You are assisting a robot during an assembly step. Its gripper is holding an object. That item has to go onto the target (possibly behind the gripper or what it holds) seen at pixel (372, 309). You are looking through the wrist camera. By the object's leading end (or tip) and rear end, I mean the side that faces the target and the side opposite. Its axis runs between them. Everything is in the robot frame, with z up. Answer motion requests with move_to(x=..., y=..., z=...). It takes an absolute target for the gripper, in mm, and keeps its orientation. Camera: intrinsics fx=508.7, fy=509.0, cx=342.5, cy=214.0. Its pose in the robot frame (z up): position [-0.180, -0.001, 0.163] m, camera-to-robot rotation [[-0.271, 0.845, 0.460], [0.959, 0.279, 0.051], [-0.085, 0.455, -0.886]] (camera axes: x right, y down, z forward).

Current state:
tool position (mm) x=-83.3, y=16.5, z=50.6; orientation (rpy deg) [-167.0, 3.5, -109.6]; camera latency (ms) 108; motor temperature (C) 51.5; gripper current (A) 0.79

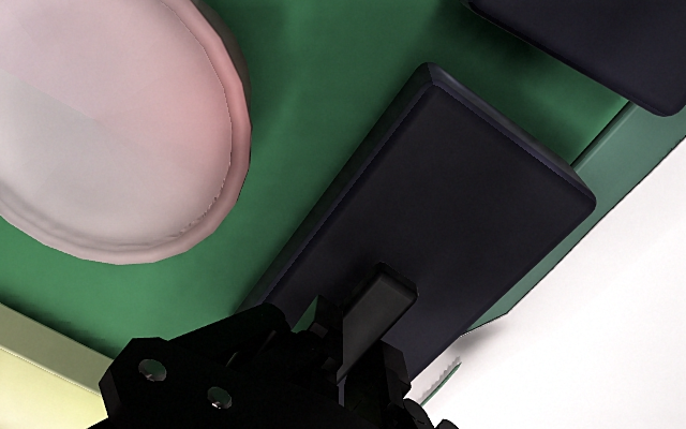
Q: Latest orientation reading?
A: [-167.0, 3.5, -109.6]
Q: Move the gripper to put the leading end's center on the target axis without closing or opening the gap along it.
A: move_to(x=-81.3, y=25.2, z=50.6)
